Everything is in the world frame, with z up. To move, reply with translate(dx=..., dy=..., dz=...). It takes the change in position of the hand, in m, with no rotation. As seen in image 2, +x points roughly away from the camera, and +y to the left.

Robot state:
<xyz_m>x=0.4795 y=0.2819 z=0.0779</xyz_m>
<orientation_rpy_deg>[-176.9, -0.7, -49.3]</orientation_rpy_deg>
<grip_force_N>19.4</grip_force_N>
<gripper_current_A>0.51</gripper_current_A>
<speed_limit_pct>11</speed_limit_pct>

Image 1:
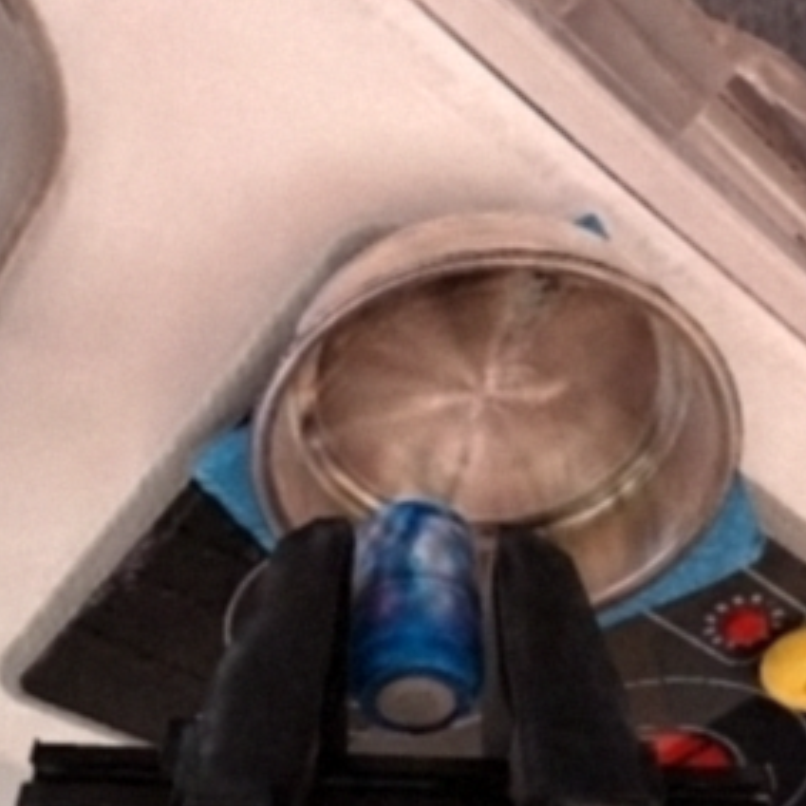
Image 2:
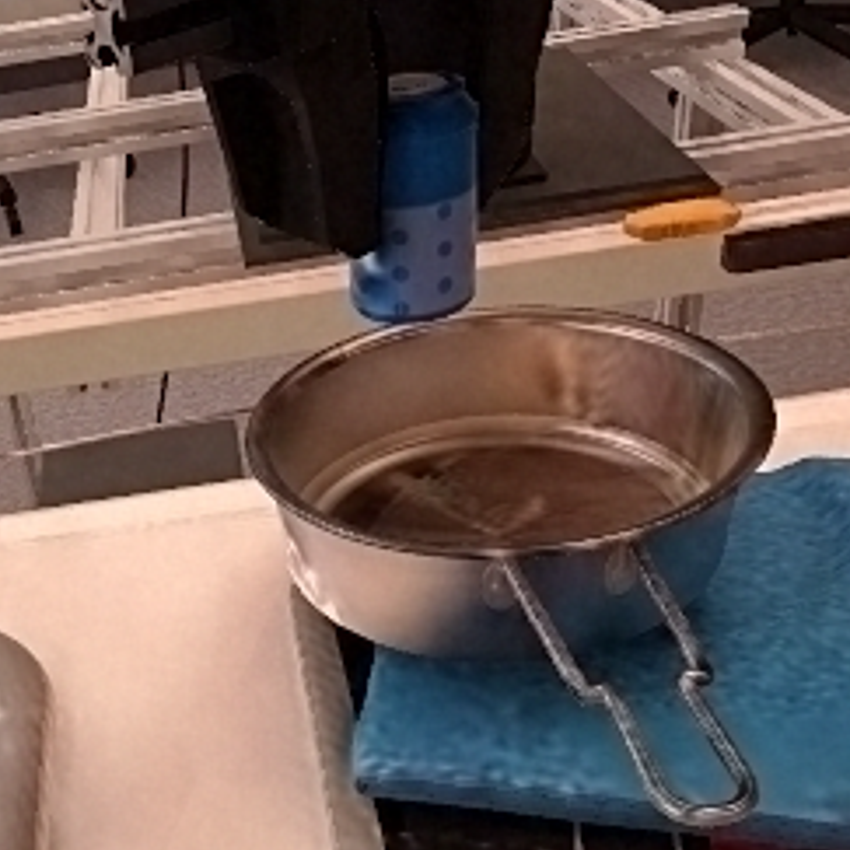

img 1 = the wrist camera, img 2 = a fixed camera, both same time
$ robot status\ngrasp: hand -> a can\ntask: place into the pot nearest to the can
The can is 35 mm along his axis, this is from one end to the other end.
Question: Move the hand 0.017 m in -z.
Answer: translate(dx=0.0000, dy=0.0000, dz=-0.0170)
